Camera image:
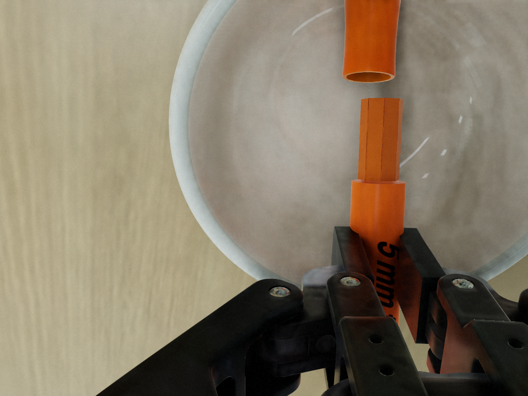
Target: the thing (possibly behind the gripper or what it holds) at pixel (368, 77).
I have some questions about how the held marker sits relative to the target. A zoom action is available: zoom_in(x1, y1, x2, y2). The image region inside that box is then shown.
zoom_in(280, 20, 490, 230)
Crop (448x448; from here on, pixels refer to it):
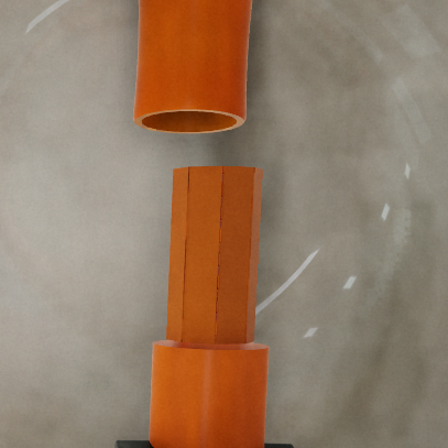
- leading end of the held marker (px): (217, 169)
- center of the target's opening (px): (188, 122)
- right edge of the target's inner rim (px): (237, 121)
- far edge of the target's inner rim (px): (188, 132)
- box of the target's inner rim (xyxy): [141, 111, 236, 132]
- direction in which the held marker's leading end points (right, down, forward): [0.02, -0.99, -0.13]
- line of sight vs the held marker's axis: 86°
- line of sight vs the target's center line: 77°
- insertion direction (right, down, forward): [0.05, -1.00, -0.03]
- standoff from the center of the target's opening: 8.4 mm
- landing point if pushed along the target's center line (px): (220, 114)
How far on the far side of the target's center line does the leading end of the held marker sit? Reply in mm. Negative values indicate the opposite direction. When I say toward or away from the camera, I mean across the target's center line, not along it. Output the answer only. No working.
-5.3
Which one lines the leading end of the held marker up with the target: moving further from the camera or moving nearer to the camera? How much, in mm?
5.3 mm further
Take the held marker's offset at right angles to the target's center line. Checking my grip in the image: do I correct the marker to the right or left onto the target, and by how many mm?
Left, 4.8 mm
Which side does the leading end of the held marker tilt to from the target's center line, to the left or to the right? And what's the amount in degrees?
1° left
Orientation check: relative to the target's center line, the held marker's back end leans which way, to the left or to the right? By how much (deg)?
1° right
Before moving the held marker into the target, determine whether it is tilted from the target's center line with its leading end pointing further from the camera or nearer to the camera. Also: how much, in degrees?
6° nearer
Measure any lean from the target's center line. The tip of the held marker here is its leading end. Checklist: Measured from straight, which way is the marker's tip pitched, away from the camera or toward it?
The tip is pitched 6° toward the camera.
